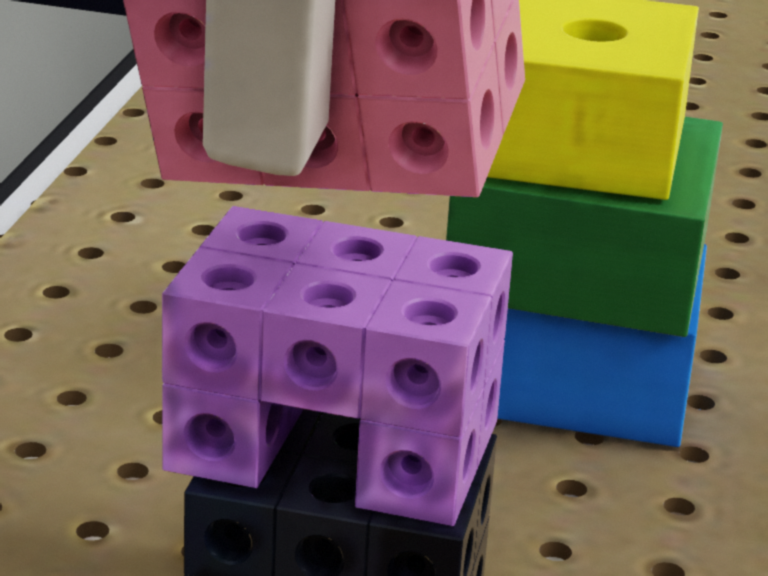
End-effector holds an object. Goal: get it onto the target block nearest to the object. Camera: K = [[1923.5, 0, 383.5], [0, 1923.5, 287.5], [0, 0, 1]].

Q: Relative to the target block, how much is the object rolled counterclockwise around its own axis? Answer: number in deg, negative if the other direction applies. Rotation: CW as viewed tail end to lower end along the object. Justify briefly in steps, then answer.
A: Across its lower end, its midline runs from (197, 122) to (503, 136)
Matched to the target block, that would run from (196, 123) to (503, 135)
So it's rolled about 1° clockwise
Answer: -1

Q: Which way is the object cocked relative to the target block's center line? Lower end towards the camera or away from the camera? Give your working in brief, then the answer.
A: If it were straight, the object would be seen about 67° from end-on
It's seen about 59° from end-on
Its tail end leans 67 - 59 = 8° towards the camera, so its lower end points away from the camera
Answer: Away

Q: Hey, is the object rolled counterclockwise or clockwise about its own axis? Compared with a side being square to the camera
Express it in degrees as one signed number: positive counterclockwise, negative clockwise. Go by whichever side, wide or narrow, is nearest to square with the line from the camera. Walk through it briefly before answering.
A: Across its lower end, its midline runs from (197, 122) to (503, 136)
Square to the camera, that would run from (188, 152) to (505, 106)
So it's rolled about 20° clockwise
Answer: -20

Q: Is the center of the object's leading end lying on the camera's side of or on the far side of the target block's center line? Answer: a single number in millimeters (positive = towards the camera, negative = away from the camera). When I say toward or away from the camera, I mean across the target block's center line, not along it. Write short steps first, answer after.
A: Lower end at (347, 129), target block at (342, 270)
Gap along the axis ≈ 28.8 mm
Pushed straight on, it lands at (340, 266)
Its miss has a component of 3.9 px away from the camera
Scale that way ≈ 2.35 px/mm
Offset = 3.9 / 2.35 = 1.7 mm
Answer: -1.7

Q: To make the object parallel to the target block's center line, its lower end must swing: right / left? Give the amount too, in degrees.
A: Left, 9 deg

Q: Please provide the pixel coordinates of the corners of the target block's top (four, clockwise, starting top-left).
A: (230, 203), (515, 250), (470, 346), (159, 292)

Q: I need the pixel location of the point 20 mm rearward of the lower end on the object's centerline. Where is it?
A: (333, 35)

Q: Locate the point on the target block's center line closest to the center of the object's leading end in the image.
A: (349, 133)

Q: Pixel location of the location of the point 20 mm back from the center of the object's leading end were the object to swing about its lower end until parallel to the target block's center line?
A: (351, 28)
